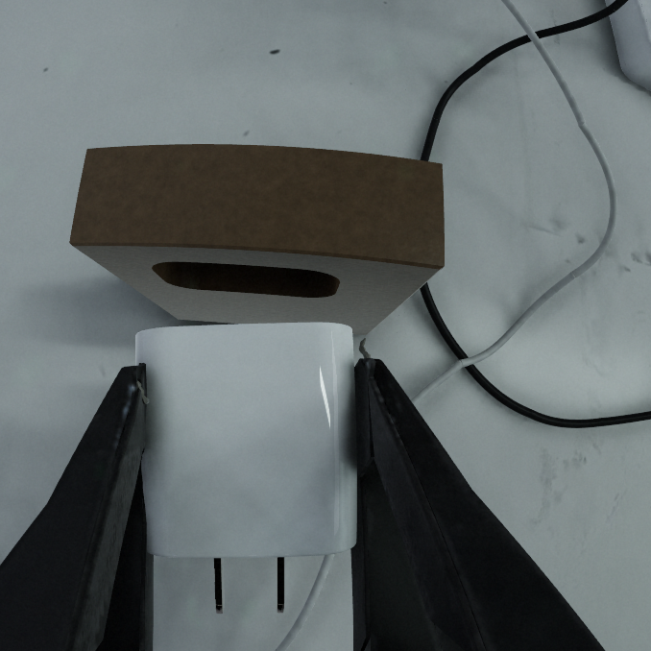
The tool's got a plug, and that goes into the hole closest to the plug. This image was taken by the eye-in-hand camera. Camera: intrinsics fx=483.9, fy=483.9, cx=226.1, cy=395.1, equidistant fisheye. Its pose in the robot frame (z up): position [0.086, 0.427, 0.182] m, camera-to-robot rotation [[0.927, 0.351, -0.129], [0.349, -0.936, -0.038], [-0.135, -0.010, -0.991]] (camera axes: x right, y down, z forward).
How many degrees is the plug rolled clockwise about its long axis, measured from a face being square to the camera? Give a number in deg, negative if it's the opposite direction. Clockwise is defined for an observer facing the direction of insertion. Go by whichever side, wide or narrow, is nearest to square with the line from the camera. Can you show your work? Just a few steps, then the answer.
Across its leading end, its midline runs from [142, 339] to [346, 333]
Square to the camera, that would run from [142, 339] to [346, 334]
So it's rolled about 1° counterclockwise
Answer: -1
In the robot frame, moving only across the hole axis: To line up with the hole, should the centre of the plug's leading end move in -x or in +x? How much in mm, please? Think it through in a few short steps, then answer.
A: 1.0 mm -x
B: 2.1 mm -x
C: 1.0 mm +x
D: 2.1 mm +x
Move right ≈ -0.6 mm, along [0.96, 0.26, -0.11]
Move away from the camera ≈ 13.6 mm, along [-0.11, -0.03, -0.99]
x: -0.6 × 0.96 + 13.6 × -0.11 = -2.1 mm
Answer: B
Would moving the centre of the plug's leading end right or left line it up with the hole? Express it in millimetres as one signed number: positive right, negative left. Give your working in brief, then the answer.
Leading end at [244, 336], hole at [246, 280]
Gap along the axis ≈ 14.9 mm
Pushed straight in, it lands at [250, 265]
Its miss has a component of 2.7 px right
Scale that way ≈ 4.5 px/mm
Offset = 2.7 / 4.5 = 0.6 mm
Answer: -0.6
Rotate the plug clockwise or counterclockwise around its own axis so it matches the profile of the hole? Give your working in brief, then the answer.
Across its leading end, its midline runs from [142, 339] to [346, 333]
Matched to the hole, that would run from [144, 341] to [347, 332]
So it's rolled about 4° clockwise
Answer: Counterclockwise
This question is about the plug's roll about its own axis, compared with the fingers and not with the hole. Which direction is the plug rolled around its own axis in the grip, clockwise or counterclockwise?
Counterclockwise
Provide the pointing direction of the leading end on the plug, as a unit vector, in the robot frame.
[-0.38, 0.92, -0.03]
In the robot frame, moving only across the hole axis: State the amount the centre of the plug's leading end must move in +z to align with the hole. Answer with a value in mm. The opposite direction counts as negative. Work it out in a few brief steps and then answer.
Move right ≈ -0.6 mm, along [0.96, 0.26, -0.11]
Move away from the camera ≈ 13.6 mm, along [-0.11, -0.03, -0.99]
z: -0.6 × -0.11 + 13.6 × -0.99 = -13.4 mm
Answer: -13.4
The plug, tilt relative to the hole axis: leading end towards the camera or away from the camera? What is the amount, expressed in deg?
3 degrees away
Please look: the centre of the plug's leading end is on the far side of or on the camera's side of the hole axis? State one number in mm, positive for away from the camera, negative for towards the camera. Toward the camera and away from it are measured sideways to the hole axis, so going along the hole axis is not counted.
-13.6
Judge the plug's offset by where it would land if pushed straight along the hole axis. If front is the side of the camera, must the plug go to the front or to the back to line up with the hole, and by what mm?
To the back, 13.6 mm.
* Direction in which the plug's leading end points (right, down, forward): [-0.02, -1.00, 0.04]
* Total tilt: 7 degrees
